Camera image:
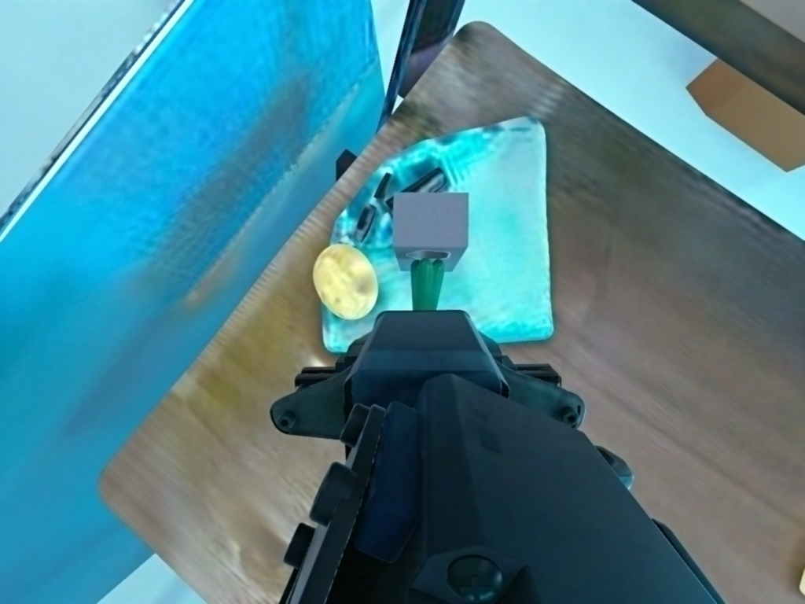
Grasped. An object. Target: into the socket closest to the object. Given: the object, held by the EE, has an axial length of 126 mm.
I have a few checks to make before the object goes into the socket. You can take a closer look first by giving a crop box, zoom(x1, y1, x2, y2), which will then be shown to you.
zoom(400, 240, 500, 340)
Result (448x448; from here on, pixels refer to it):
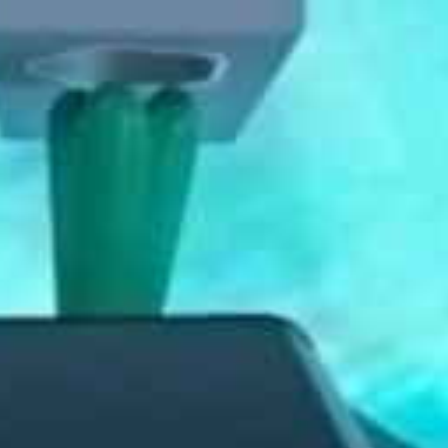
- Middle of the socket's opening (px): [130, 69]
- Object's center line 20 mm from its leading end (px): [121, 264]
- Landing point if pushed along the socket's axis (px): [129, 64]
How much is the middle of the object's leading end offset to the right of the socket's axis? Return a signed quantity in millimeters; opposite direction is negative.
0
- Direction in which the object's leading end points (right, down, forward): [0.05, -1.00, 0.07]
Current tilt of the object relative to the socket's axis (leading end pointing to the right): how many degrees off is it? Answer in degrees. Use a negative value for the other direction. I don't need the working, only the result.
+1.3
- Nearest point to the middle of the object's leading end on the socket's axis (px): [129, 93]
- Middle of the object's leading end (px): [128, 88]
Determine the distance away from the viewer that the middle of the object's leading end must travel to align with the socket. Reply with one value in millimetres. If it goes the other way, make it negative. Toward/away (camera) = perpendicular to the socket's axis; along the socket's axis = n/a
+3
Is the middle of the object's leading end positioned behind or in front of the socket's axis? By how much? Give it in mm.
In front, 3 mm
